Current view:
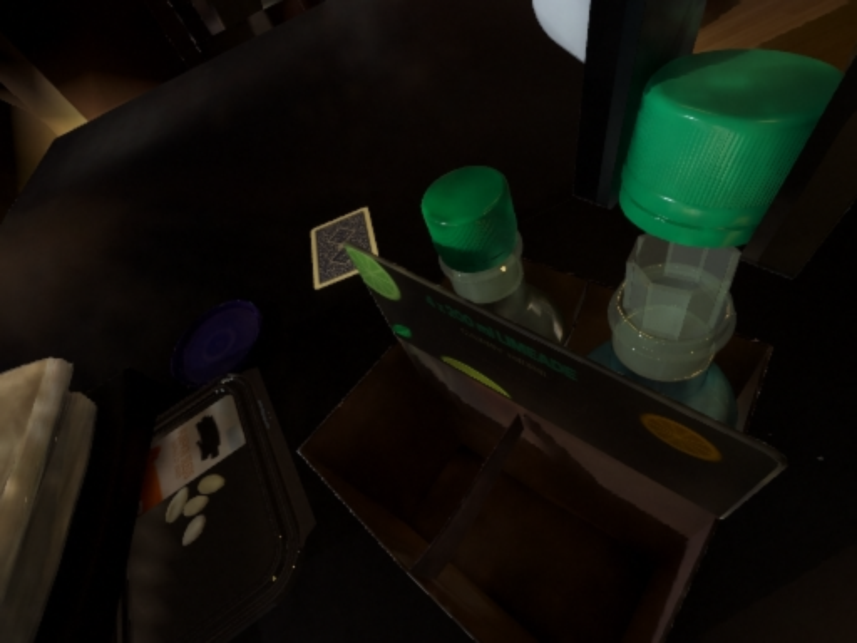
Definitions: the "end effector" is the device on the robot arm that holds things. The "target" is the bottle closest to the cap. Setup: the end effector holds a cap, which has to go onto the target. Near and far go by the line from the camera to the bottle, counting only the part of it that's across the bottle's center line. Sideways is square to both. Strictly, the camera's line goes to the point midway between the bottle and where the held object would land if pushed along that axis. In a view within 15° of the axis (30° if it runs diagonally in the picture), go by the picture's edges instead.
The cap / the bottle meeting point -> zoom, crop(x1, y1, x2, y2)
crop(517, 50, 857, 390)
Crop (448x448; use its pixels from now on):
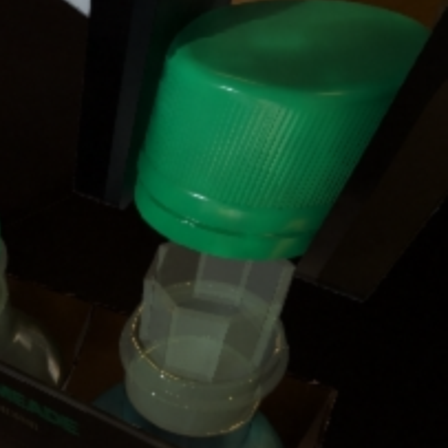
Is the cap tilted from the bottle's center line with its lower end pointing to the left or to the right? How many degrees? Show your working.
Lower end at (234, 199)
10 mm back along its center line: (263, 127)
If it were straight, that would be at (250, 132)
The difference has a component of 12.2 px to the right
At about 10.05 px/mm, that's 12.2 / 10.05 = 1.2 mm
Its back end leans asin(1.2 / 10) = 7° that way, so its lower end points to the left
Answer: left, 7 degrees
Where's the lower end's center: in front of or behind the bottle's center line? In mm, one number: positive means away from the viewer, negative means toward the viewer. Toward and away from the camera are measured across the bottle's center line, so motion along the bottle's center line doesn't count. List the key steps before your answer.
Lower end at (234, 199), bottle at (216, 273)
Gap along the axis ≈ 16.1 mm
Pushed straight on, it lands at (214, 282)
Its miss has a component of 9.3 px toward the viewer
Scale that way ≈ 4.91 px/mm
Offset = 9.3 / 4.91 = 1.9 mm
Answer: -1.9
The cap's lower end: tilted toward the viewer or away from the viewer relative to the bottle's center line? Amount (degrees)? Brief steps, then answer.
Lower end at (234, 199)
10 mm back along its center line: (263, 127)
If it were straight, that would be at (250, 132)
The difference has a component of 7.2 px away from the viewer
At about 5.46 px/mm, that's 7.2 / 5.46 = 1.3 mm
Its back end leans asin(1.3 / 10) = 7° that way, so its lower end points toward the viewer
Answer: toward, 7 degrees
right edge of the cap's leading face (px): (347, 216)
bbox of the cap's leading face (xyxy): [134, 150, 346, 261]
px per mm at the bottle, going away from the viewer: 4.9
